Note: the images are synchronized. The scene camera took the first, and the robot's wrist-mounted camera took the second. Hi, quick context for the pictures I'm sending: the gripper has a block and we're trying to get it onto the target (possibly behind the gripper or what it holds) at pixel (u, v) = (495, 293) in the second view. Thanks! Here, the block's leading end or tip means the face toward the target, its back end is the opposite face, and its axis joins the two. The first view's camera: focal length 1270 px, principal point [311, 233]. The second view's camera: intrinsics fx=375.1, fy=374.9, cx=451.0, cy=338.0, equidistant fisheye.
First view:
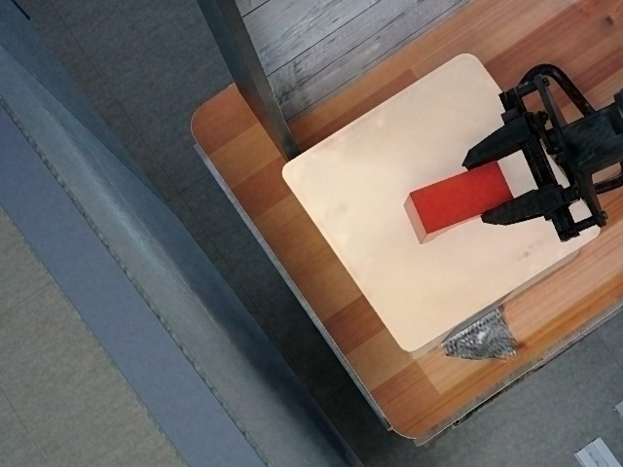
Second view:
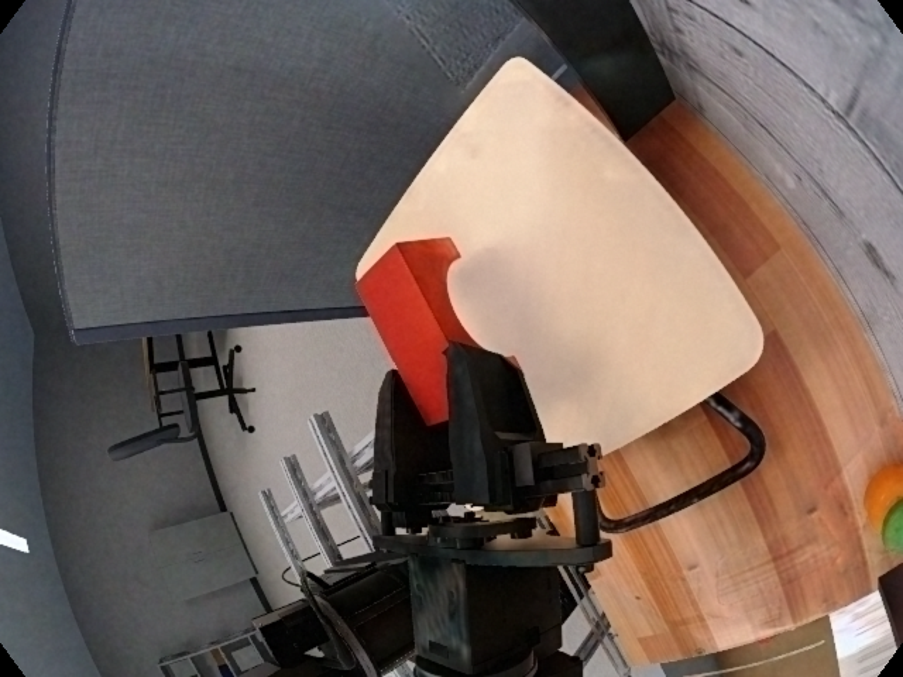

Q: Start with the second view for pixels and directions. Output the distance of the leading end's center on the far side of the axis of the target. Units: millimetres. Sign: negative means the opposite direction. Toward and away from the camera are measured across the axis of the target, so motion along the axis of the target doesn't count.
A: 8.6

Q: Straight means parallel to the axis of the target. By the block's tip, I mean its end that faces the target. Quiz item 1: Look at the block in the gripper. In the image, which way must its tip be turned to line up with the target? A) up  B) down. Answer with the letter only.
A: B

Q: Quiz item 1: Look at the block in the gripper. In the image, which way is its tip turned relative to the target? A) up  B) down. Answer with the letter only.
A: A

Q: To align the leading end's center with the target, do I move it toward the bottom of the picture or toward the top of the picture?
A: Up

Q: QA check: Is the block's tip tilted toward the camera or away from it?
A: The tip is tilted 3.7° away from the camera.

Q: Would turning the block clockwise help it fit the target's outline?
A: No.

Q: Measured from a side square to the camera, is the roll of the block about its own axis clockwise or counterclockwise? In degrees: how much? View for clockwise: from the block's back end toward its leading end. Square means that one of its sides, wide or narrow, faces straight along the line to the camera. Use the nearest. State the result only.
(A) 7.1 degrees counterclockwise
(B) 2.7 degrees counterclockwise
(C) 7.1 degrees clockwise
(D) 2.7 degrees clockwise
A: A

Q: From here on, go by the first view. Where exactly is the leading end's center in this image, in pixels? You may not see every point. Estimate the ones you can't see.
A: [453, 209]

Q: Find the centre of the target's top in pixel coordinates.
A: [438, 199]

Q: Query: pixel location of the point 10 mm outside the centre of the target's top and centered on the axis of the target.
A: [438, 196]

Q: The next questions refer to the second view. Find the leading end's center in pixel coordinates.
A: [463, 319]

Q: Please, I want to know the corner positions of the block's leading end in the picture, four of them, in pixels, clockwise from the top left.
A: [408, 272], [451, 235], [526, 375], [473, 397]

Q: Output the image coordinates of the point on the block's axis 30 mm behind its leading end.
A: [411, 341]

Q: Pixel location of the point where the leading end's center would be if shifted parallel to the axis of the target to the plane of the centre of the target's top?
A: [480, 318]

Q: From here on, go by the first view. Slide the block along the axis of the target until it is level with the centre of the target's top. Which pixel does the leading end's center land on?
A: [453, 212]
